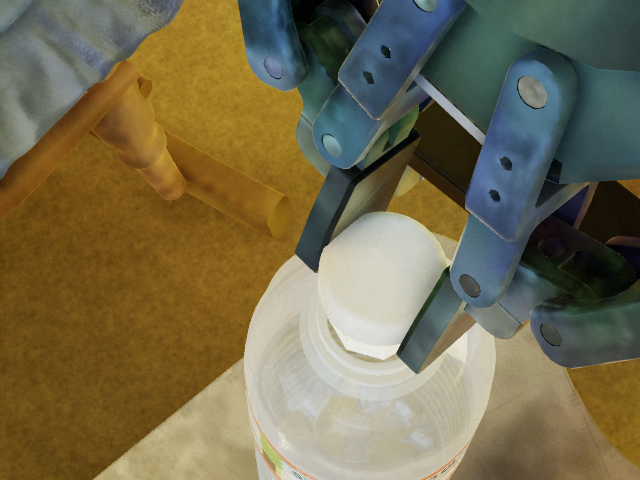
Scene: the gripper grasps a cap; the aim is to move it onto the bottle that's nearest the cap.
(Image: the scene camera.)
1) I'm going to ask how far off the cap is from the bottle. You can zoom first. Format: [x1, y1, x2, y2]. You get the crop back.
[250, 200, 480, 430]
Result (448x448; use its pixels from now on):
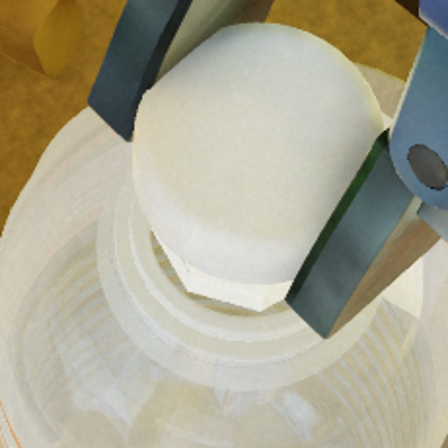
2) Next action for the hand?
It's lined up and straight, so slide it straight on.
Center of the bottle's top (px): [251, 199]
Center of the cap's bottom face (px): [257, 165]
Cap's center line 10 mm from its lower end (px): [259, 137]
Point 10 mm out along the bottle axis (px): [255, 174]
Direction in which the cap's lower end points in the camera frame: [0.01, 0.33, 0.94]
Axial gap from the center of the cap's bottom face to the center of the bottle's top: 13.0 mm
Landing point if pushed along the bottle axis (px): [251, 199]
